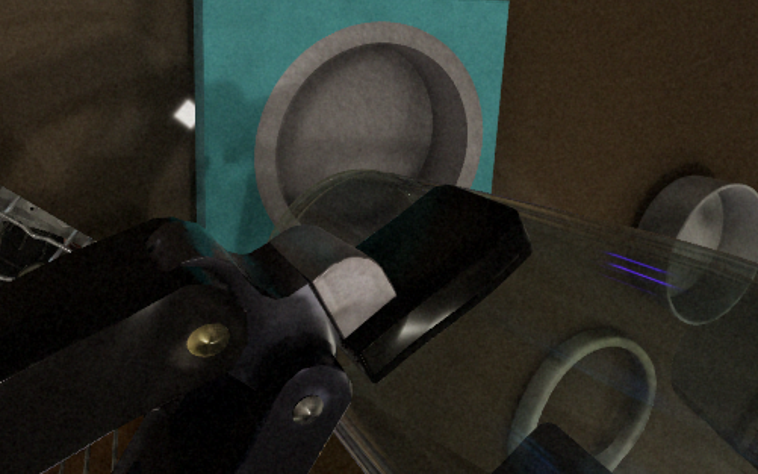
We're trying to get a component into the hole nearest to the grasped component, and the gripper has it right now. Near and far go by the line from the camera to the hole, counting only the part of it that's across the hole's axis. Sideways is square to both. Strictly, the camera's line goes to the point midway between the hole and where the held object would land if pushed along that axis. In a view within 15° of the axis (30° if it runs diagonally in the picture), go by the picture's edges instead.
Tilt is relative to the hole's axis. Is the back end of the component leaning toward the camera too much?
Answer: No
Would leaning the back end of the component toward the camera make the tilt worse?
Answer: No
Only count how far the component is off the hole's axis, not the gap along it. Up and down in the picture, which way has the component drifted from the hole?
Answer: Down
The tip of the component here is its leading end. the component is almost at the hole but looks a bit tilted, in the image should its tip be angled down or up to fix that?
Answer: its tip should be angled up.
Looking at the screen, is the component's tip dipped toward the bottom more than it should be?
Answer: Yes
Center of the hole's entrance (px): (378, 149)
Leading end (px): (351, 271)
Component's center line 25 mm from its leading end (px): (402, 302)
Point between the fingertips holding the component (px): (562, 329)
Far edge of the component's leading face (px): (411, 317)
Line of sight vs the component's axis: 39°
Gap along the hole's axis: 14.8 mm
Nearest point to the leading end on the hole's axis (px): (399, 161)
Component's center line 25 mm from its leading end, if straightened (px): (388, 315)
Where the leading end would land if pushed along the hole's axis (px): (334, 250)
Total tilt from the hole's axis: 12°
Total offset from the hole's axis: 37.3 mm
